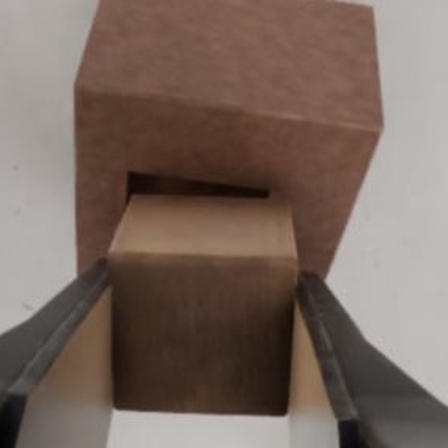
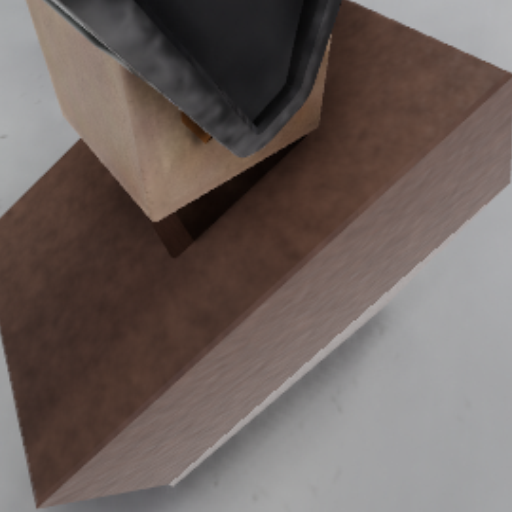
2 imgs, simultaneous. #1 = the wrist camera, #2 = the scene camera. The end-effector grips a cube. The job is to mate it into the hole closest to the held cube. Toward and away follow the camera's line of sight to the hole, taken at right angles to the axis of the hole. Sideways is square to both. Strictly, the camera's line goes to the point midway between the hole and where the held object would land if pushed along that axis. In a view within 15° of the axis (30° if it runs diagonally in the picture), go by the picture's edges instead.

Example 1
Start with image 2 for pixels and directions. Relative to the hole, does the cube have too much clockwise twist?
No.
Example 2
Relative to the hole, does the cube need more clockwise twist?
Yes.
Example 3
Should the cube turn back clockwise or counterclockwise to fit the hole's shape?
clockwise
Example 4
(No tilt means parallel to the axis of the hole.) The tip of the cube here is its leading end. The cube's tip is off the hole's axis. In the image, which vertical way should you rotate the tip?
Up
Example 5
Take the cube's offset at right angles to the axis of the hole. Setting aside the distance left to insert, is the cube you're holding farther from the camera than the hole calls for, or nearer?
Nearer
